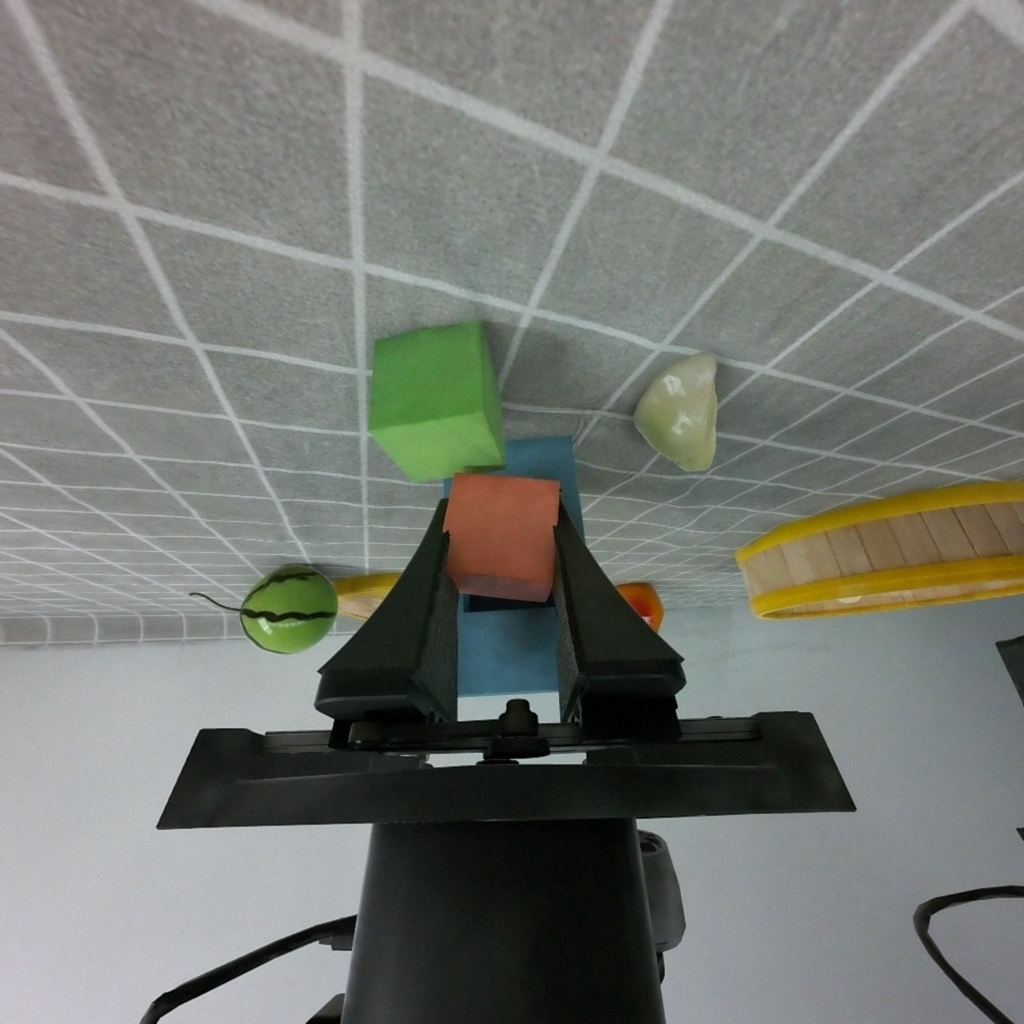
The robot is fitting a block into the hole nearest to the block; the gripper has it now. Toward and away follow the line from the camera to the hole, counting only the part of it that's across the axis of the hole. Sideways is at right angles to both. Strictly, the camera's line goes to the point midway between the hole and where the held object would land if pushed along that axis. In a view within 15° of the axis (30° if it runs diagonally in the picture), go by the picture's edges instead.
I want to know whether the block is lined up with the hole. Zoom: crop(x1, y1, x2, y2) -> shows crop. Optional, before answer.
crop(400, 440, 590, 630)
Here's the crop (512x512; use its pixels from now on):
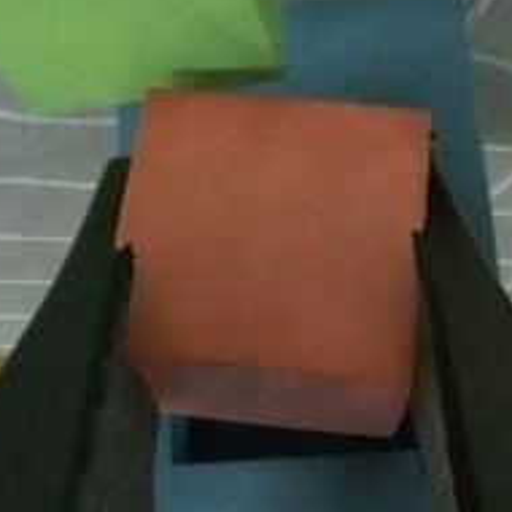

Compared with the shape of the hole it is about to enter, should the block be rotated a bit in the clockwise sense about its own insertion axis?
No

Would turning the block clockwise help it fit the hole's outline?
No.

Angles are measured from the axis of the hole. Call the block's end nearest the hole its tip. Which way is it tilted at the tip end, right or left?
left

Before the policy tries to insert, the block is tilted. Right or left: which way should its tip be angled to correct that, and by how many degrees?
Right, 6 degrees

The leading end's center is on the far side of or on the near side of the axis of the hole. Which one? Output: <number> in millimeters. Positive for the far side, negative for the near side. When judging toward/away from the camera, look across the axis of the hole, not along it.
2.4

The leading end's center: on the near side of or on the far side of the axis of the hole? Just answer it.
far side

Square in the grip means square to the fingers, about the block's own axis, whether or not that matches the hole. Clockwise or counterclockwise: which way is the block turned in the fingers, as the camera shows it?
clockwise

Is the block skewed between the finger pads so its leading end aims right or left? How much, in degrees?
0°

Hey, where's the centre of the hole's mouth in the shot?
[290, 337]

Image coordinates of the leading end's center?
[282, 310]

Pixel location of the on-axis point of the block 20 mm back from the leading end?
[276, 265]

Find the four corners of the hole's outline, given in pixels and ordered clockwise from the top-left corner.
[168, 237], [402, 213], [426, 448], [170, 468]

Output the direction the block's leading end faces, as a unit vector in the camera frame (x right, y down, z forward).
[0.02, 0.39, 0.92]

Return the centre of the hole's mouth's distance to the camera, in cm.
15.7 cm

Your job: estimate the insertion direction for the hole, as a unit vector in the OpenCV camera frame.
[0.13, 0.37, 0.92]

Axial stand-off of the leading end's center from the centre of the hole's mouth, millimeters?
6.0 mm

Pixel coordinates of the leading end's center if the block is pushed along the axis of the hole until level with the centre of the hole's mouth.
[288, 320]
